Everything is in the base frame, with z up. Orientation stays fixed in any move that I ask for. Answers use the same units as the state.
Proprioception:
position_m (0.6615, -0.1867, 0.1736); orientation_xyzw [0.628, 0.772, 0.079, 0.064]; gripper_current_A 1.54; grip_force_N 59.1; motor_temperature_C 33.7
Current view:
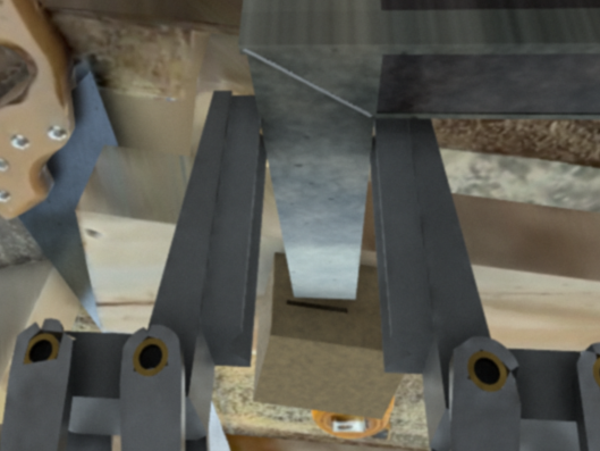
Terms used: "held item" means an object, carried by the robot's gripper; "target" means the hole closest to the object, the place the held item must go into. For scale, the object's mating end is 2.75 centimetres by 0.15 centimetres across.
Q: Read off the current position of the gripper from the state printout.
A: (0.6615, -0.1867, 0.1736)
